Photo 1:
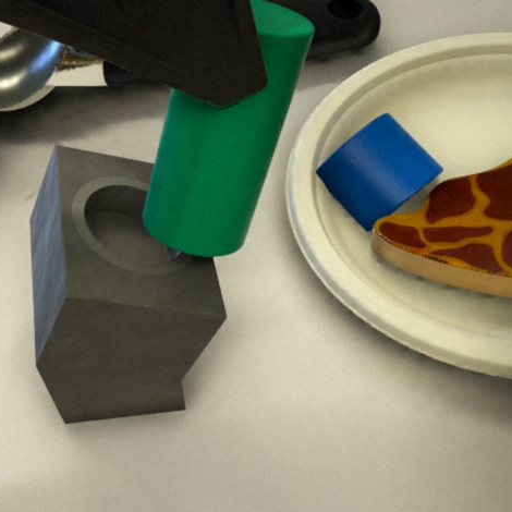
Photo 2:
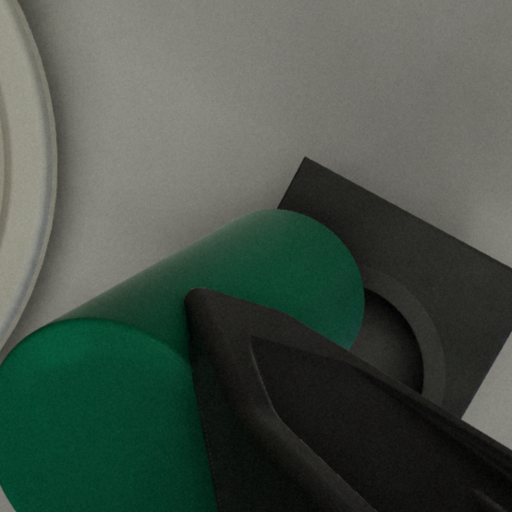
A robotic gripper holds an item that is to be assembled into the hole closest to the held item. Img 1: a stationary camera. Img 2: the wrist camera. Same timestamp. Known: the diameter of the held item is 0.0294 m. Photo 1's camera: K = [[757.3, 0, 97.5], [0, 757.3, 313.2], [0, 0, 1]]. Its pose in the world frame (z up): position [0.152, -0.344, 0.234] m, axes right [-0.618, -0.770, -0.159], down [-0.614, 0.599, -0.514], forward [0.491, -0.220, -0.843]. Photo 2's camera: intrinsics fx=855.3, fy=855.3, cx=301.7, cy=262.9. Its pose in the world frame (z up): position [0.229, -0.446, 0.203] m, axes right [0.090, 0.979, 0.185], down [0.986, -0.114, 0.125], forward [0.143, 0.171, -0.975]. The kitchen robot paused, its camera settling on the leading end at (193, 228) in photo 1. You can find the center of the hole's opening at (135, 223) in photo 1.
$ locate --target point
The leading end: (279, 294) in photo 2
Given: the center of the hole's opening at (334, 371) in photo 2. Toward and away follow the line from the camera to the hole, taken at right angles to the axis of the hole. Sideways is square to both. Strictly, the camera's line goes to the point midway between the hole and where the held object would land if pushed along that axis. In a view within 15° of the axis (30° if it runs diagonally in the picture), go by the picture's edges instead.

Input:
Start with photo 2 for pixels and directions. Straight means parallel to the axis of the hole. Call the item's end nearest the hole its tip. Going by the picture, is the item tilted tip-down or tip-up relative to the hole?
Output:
tip-up
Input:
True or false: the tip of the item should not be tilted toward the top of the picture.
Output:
True
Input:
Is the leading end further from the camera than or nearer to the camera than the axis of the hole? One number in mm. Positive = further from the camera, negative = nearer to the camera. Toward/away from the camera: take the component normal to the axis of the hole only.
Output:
4.1
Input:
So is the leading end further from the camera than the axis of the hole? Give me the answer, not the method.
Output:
Yes
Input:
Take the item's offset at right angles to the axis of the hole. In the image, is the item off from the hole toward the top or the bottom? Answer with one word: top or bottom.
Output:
top
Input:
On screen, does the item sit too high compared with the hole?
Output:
Yes
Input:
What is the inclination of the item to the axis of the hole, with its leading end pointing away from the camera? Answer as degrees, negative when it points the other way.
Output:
-5
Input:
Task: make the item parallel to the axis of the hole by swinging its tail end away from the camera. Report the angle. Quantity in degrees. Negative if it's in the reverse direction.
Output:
-5
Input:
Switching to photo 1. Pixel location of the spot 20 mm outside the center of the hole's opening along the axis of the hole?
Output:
(160, 172)
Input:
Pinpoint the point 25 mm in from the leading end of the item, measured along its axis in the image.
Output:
(216, 146)
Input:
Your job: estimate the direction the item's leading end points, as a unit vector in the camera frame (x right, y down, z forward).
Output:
[-0.16, 0.78, 0.60]
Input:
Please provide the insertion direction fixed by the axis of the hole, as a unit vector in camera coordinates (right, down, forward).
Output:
[-0.30, 0.60, 0.74]
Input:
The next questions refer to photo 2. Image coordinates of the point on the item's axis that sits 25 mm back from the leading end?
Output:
(225, 344)
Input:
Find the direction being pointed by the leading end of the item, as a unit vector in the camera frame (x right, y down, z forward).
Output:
[0.28, -0.25, 0.93]
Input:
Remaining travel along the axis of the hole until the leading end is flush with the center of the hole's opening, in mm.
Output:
9.6 mm
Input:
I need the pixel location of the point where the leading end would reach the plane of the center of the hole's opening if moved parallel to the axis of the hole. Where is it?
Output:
(295, 294)
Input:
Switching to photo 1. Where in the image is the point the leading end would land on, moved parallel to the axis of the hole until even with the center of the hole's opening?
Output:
(180, 250)
